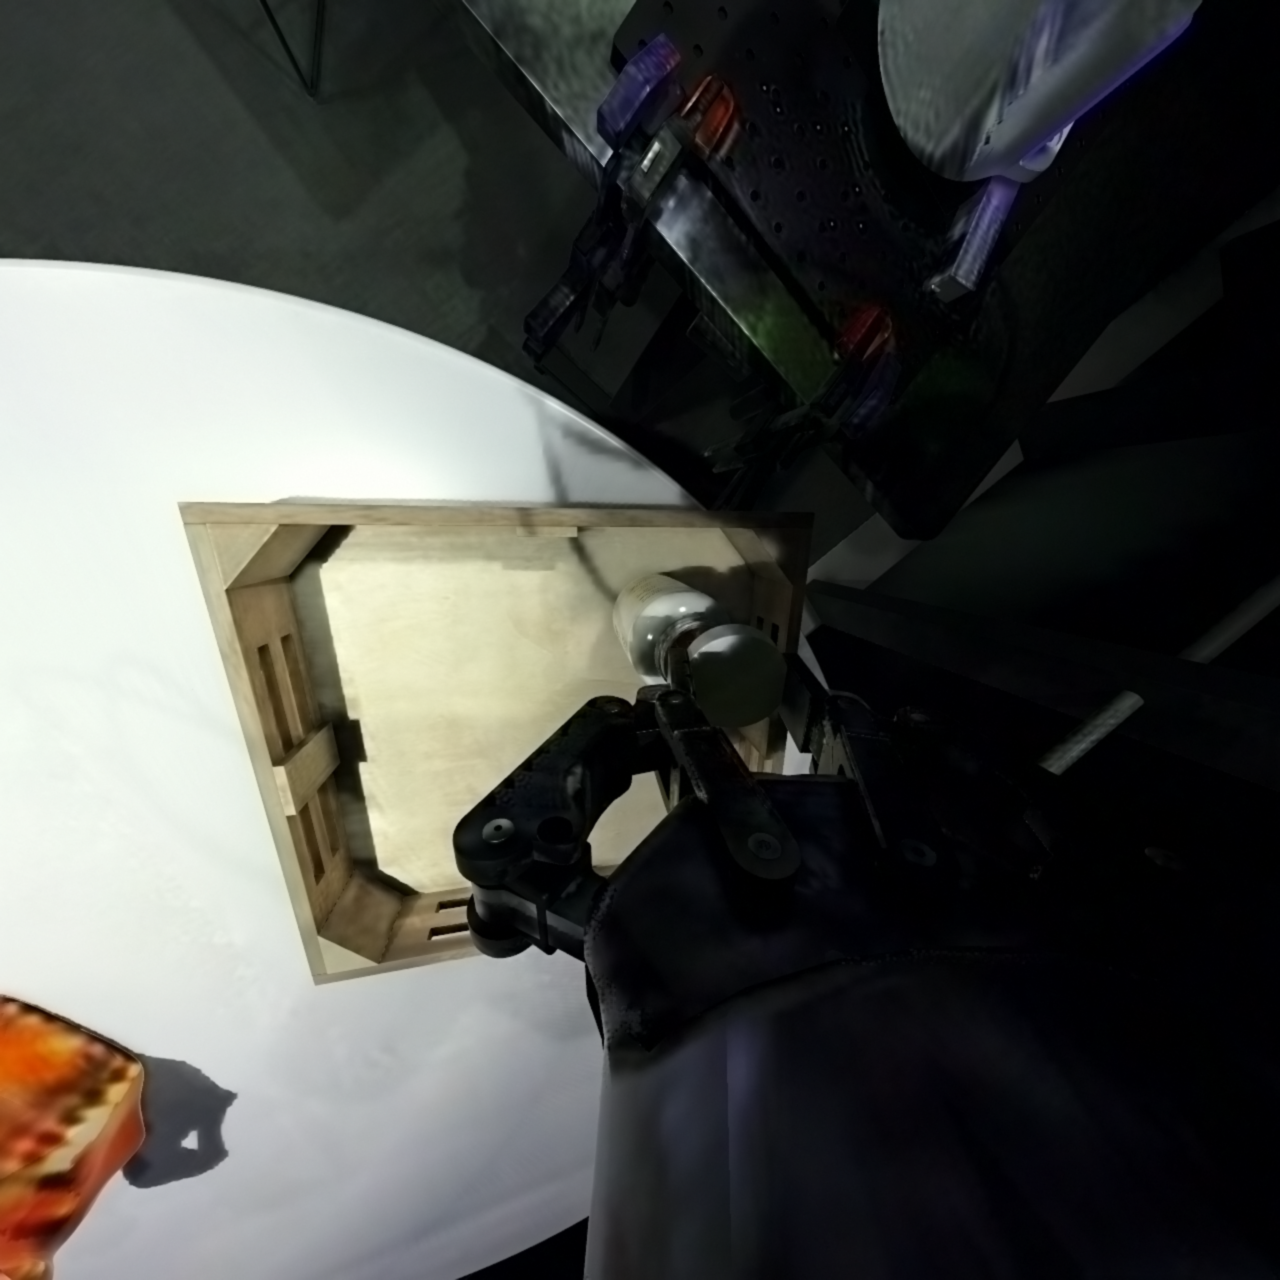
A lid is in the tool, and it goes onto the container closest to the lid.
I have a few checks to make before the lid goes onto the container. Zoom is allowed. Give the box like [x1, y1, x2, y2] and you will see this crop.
[640, 570, 810, 740]
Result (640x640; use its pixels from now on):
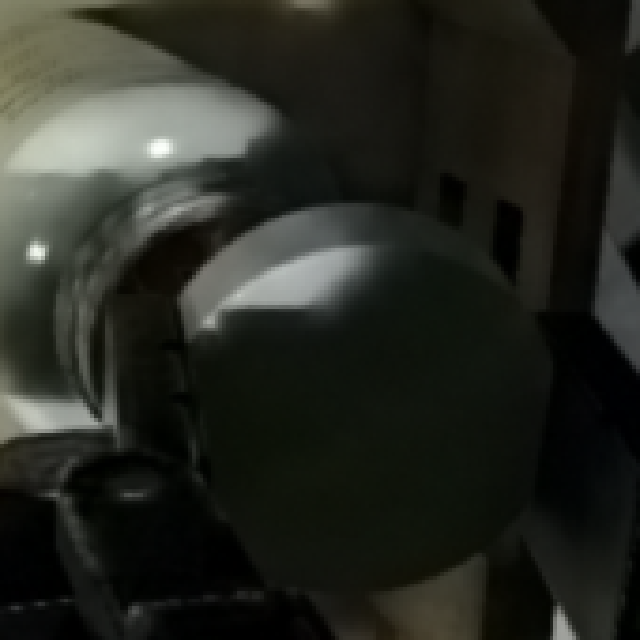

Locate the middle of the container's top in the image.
[222, 340]

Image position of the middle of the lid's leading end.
[341, 379]

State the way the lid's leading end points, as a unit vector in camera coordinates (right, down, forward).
[0.03, -0.37, 0.93]

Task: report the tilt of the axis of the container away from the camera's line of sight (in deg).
28

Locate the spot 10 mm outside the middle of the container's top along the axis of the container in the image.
[251, 368]

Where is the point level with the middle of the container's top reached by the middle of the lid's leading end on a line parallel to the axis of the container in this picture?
[251, 301]

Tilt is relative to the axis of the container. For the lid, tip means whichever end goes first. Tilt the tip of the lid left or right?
Left

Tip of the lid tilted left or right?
Right

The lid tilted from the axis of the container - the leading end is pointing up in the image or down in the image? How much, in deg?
5° up

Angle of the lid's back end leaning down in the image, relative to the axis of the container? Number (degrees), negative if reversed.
5

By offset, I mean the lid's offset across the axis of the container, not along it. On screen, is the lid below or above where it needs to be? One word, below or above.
above

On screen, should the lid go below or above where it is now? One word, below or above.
below
